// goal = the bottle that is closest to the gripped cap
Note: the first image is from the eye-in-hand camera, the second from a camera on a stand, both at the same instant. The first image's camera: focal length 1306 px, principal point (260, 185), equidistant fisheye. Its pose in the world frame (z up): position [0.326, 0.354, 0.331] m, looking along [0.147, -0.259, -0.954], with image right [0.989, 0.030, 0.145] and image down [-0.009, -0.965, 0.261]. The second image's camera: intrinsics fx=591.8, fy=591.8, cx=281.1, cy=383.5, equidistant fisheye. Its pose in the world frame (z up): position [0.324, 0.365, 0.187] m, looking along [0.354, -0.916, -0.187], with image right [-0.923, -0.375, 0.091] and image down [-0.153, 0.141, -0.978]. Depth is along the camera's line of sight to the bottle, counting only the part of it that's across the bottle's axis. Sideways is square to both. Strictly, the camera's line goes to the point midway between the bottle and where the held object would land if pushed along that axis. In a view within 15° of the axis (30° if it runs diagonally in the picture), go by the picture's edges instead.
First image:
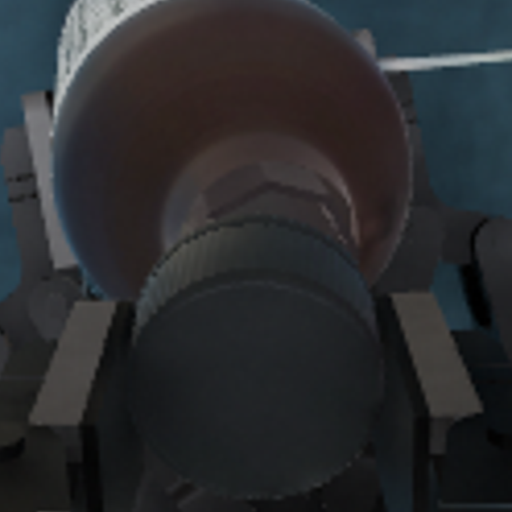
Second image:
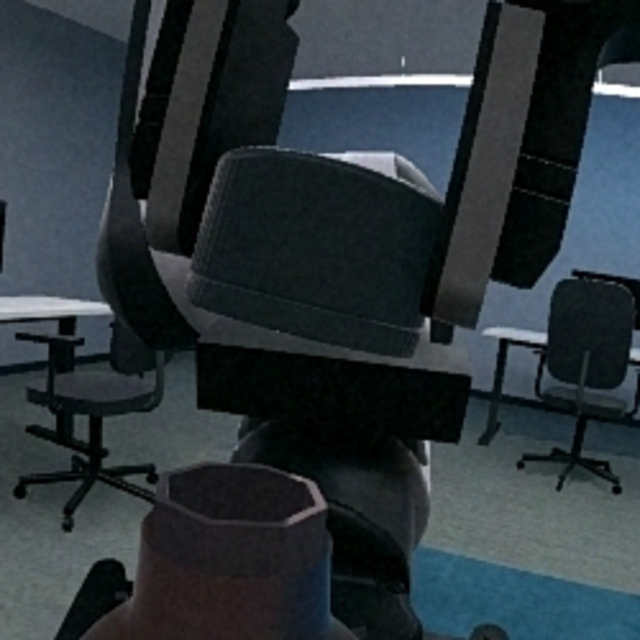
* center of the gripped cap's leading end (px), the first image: (256, 324)
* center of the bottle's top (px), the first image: (277, 262)
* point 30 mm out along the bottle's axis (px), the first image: (316, 341)
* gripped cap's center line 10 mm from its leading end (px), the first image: (256, 359)
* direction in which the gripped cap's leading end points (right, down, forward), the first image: [0.00, -0.32, 0.95]
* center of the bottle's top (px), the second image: (238, 489)
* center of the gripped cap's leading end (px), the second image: (299, 326)
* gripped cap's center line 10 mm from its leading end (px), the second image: (318, 249)
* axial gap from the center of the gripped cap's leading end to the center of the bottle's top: 0.0232 m
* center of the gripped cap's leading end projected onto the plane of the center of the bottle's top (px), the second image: (282, 499)
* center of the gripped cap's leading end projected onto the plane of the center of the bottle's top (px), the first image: (233, 265)
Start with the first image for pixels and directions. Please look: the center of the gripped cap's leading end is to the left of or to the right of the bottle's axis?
left
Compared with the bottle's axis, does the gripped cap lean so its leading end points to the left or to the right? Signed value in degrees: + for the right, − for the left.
9
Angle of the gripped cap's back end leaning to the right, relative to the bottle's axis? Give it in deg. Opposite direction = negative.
-9
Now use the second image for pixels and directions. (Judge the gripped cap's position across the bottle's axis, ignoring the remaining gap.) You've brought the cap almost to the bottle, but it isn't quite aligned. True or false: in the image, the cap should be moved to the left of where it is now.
True
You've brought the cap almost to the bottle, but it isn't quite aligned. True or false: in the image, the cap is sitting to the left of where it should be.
False
